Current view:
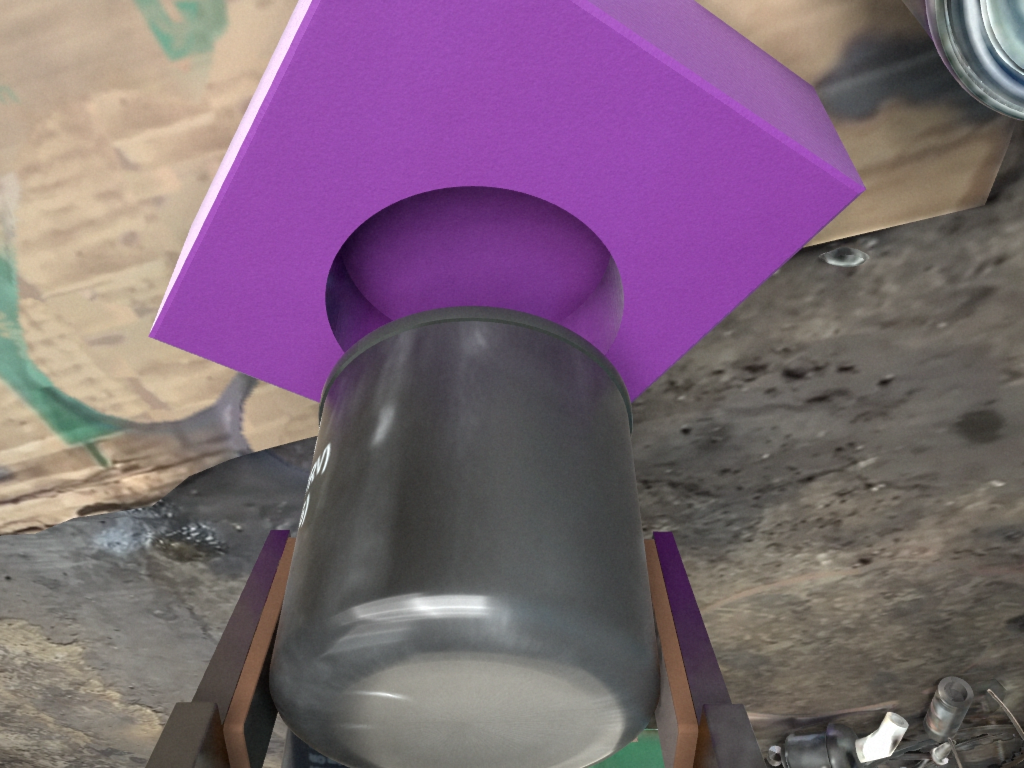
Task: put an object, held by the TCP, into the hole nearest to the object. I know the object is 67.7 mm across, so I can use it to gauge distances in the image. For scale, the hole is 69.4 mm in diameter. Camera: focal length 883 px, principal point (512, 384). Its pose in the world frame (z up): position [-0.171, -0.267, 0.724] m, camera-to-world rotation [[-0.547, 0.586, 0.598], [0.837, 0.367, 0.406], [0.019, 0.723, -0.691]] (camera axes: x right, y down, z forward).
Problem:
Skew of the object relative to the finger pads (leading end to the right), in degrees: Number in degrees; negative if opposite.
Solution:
0
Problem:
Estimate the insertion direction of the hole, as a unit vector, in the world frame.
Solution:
[0.00, 0.00, -1.00]
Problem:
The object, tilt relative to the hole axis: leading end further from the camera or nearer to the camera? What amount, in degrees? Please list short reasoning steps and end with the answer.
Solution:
Leading end at (476, 418)
50 mm back along its center line: (468, 622)
If it were straight, that would be at (474, 625)
The difference has a component of 3.3 px nearer to the camera
At about 2.74 px/mm, that's 3.3 / 2.74 = 1.2 mm
Its tail end leans asin(1.2 / 50) = 1° that way, so its leading end points further from the camera
Final answer: further, 1°
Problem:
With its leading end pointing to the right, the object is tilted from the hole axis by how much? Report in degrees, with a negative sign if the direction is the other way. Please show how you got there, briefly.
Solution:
Leading end at (476, 418)
50 mm back along its center line: (468, 622)
If it were straight, that would be at (474, 625)
The difference has a component of 5.4 px to the left
At about 5.53 px/mm, that's 5.4 / 5.53 = 1.0 mm
Its tail end leans asin(1.0 / 50) = 1° that way, so its leading end points to the right
Final answer: 1
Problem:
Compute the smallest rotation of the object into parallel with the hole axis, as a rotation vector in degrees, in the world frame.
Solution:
[-2, 1, 0]
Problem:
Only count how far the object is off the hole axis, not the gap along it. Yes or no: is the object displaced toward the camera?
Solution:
No
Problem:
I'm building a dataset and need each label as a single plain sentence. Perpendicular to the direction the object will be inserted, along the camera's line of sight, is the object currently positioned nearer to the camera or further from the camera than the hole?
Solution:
It is positioned further from the camera.
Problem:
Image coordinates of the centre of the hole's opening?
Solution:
(475, 312)
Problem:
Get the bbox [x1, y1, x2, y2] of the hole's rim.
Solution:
[326, 186, 623, 411]
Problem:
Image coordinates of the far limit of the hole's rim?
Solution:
(474, 411)
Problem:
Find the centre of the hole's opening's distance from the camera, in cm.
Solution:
20.8 cm
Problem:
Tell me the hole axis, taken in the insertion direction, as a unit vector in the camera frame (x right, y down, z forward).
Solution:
[-0.02, -0.72, 0.69]
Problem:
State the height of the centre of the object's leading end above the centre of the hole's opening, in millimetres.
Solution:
26.2 mm
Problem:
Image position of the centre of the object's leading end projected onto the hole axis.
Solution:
(474, 394)
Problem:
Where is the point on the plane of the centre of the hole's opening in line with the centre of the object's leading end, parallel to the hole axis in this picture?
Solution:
(477, 337)
